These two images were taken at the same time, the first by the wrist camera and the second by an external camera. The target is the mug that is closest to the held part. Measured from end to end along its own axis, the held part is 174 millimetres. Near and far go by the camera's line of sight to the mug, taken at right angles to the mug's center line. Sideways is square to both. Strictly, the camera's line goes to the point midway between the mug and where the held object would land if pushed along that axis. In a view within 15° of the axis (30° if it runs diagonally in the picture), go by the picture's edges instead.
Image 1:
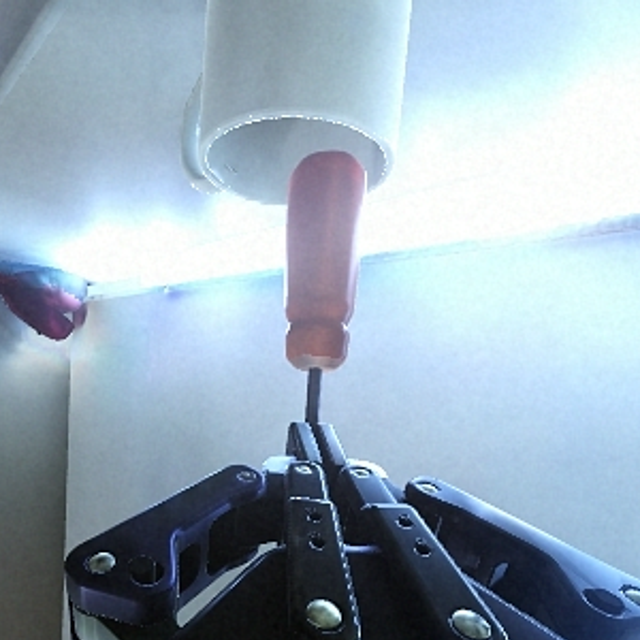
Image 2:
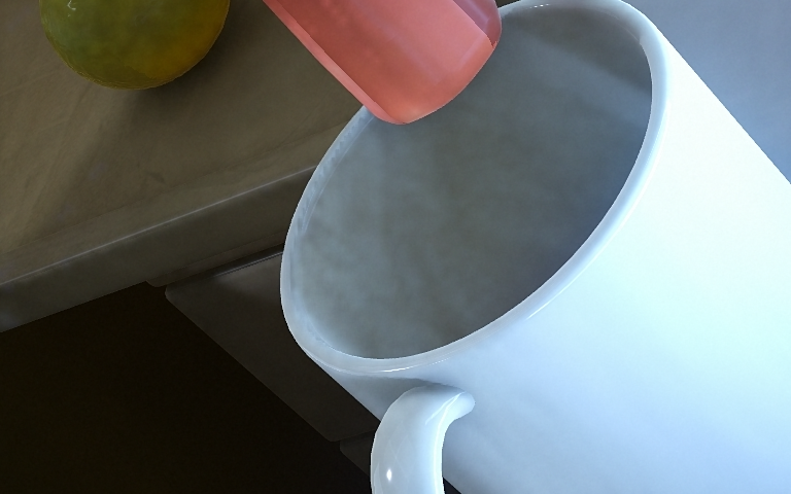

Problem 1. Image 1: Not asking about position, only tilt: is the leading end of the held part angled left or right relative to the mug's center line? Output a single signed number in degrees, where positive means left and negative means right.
1
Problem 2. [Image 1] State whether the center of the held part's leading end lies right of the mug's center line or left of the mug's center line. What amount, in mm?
Right, 15.2 mm
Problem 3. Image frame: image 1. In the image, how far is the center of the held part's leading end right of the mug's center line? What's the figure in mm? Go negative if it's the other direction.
15.2
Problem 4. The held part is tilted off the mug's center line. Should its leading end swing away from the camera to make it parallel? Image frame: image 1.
No
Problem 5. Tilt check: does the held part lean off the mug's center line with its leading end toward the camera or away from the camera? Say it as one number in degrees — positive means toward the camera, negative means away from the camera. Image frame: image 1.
-11
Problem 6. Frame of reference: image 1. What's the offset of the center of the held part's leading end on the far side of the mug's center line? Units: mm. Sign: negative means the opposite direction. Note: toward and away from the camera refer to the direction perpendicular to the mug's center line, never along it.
-16.7
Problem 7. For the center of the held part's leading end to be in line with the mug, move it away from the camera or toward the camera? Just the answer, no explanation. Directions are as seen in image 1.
Away
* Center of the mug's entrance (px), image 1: (294, 171)
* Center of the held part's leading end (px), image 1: (327, 172)
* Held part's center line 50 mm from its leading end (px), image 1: (320, 284)
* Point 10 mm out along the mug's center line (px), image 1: (292, 193)
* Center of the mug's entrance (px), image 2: (464, 174)
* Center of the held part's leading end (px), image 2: (447, 68)
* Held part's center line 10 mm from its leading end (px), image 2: (413, 34)
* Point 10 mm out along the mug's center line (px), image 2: (433, 143)
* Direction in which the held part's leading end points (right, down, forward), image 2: [0.66, 0.63, 0.40]
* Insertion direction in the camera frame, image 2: [0.59, 0.58, 0.56]
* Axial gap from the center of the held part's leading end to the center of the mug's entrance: 7.8 mm
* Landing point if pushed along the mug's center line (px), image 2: (470, 93)
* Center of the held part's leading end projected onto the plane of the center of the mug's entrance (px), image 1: (329, 153)
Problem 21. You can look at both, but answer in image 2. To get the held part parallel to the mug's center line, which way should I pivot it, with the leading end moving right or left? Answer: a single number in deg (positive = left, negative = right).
1
